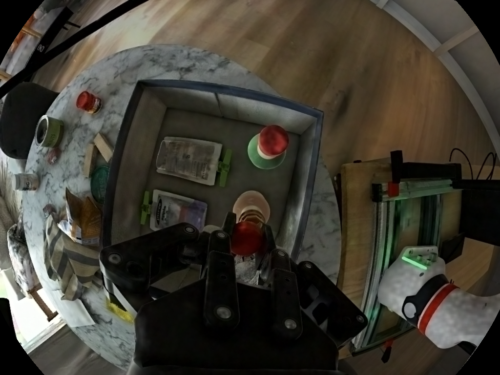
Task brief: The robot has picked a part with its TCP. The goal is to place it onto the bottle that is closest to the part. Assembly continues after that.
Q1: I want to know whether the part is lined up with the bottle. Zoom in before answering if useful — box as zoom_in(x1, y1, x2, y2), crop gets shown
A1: zoom_in(200, 180, 300, 280)
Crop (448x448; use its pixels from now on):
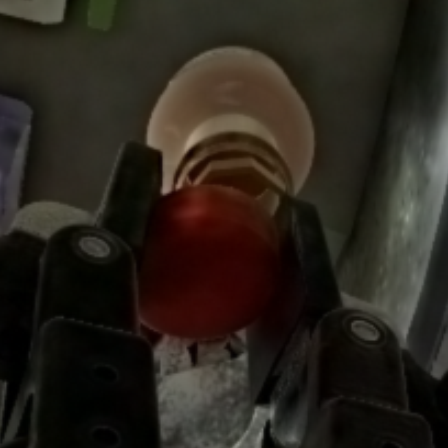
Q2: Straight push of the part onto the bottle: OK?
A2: Not yet. Swing the part's back end 2.6° left and 14.1° up in the image, pivoting on its leading end. Shift the part 6.1 mm right. Then guide it straight on.
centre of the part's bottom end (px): (203, 244)
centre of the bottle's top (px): (237, 217)
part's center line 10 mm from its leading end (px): (205, 274)
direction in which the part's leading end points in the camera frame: [-0.05, -0.27, 0.96]
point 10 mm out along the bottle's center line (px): (238, 230)
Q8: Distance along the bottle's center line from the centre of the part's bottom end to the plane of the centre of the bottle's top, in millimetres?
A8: Can't tell exactly from nearly end-on: about 5 to 23 mm. A side view would settle it.
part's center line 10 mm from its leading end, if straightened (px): (202, 261)
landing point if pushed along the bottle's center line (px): (205, 220)
